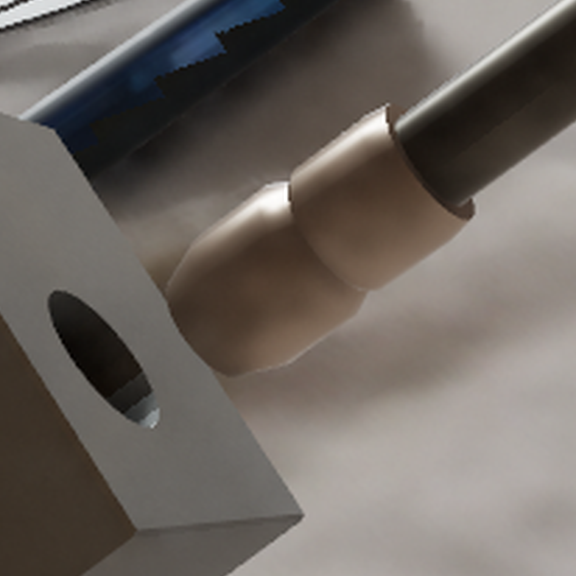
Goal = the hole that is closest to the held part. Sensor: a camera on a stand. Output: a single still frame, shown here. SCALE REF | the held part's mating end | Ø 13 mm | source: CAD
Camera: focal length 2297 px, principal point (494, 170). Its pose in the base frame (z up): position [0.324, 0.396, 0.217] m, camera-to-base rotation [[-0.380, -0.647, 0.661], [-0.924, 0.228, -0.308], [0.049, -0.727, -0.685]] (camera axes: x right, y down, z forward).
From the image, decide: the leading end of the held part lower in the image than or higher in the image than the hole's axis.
Lower
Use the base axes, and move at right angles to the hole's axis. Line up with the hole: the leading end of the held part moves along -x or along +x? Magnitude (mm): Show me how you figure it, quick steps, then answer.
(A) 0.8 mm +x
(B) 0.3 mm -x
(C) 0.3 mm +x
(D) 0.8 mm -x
Move down in the image ≈ -3.1 mm, along [-0.73, -0.39, -0.57]
Move farther from the camera ≈ -4.5 mm, along [0.69, -0.41, -0.60]
x: -3.1 × -0.73 + -4.5 × 0.69 = -0.8 mm
Answer: D
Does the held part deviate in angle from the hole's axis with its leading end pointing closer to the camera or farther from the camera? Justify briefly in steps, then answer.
If it were straight, the held part would be seen about 74° from end-on
It's seen about 66° from end-on
Its tail end leans 74 - 66 = 8° closer to the camera, so its leading end points farther from the camera
Answer: Farther
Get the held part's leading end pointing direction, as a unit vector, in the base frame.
[0.11, 0.76, -0.64]
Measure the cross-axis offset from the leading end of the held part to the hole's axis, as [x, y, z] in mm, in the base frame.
[-0.9, 3.0, 4.5]
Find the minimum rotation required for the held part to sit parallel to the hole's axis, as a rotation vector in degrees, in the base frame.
[6, 3, 5]
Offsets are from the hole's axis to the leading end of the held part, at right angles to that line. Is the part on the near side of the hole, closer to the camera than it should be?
No
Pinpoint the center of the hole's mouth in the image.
(104, 358)
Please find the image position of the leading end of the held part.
(196, 334)
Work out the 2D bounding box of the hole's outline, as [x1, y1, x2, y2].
[48, 290, 158, 426]
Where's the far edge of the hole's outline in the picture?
(124, 343)
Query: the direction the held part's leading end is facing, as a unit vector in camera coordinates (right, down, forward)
[-0.78, 0.57, 0.27]
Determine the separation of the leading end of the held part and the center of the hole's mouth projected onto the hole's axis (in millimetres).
6.2
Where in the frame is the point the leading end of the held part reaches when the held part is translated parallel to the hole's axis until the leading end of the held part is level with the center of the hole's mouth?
(140, 377)
